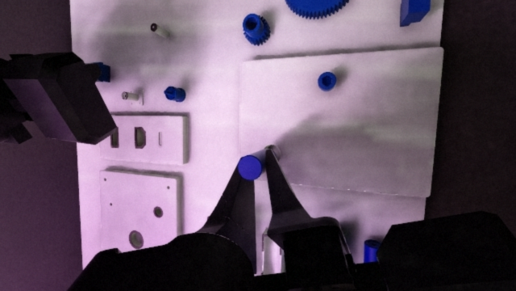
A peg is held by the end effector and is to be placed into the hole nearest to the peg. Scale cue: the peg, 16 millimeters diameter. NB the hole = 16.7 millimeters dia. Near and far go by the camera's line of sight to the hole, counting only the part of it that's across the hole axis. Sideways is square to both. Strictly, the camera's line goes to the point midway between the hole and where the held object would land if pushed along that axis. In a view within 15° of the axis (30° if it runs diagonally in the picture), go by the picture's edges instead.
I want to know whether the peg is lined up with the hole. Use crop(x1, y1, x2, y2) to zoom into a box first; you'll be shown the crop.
crop(220, 100, 320, 200)
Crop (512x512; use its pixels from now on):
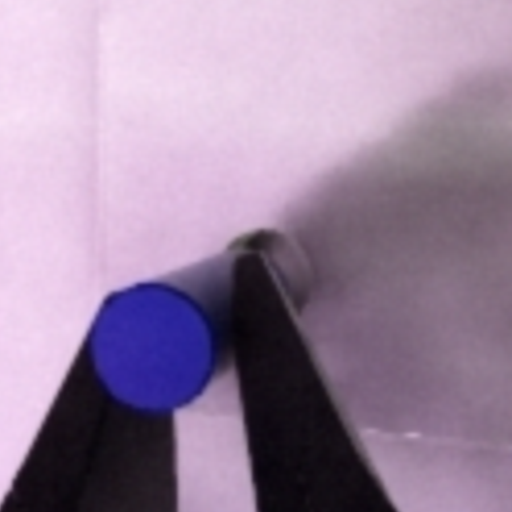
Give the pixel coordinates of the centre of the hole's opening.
(263, 279)
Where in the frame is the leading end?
(242, 296)
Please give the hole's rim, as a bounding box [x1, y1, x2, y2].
[216, 229, 312, 328]
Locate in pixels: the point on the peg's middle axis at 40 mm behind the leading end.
(173, 336)
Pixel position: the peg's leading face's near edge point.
(286, 275)
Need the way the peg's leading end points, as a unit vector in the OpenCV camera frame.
[0.27, -0.08, 0.96]
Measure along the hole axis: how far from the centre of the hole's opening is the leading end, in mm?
Can't tell exactly at this size: about 0 to 19 mm. A closer look would settle it.
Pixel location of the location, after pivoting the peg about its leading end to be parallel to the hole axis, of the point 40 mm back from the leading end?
(161, 336)
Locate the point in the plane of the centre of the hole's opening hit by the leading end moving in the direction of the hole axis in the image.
(256, 290)
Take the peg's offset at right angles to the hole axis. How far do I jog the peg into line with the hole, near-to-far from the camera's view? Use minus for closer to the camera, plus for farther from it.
-2.0 mm
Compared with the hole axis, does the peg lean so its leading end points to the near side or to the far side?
far side
